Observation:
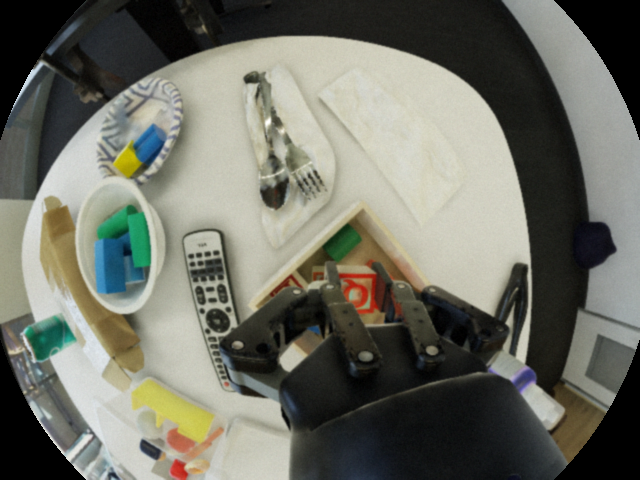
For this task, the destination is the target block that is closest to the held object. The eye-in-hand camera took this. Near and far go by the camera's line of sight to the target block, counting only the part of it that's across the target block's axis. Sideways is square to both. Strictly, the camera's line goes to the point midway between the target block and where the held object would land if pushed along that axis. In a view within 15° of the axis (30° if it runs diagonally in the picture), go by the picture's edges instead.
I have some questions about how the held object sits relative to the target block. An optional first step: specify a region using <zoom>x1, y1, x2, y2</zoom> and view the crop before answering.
<zoom>280, 230, 380, 330</zoom>
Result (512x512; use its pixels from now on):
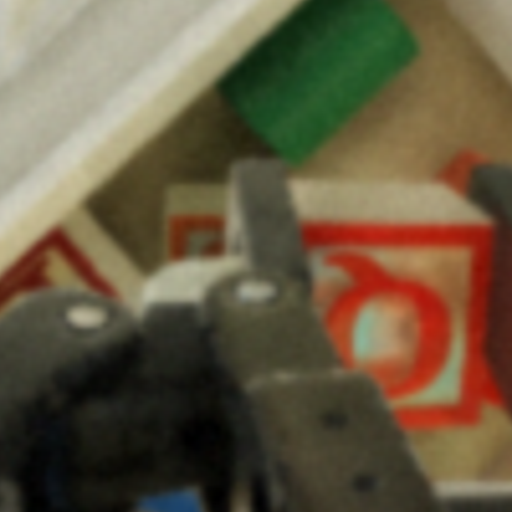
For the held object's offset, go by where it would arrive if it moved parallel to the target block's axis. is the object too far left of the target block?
no
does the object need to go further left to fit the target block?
yes
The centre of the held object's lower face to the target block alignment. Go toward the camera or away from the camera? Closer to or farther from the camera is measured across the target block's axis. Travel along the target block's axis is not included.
away
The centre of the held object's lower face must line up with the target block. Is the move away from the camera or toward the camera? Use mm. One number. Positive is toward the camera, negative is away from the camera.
-5.3
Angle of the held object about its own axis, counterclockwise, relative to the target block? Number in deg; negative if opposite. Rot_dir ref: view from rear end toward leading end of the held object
0
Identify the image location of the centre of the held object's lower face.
[349, 273]
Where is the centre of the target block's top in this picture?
[245, 290]
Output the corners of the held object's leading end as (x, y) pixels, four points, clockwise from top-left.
[260, 177], [446, 181], [432, 362], [251, 362]
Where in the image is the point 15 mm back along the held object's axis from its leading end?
[366, 299]
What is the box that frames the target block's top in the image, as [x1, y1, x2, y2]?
[164, 212, 327, 365]
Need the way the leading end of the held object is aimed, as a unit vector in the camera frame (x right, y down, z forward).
[-0.05, -0.07, 1.00]
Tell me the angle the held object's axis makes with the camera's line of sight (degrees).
18
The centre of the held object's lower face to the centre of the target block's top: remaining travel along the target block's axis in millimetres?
Hard to tell from this far: roughly 24 to 47 mm. A closer look would help.
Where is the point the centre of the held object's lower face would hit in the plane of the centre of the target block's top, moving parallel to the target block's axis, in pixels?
[317, 226]
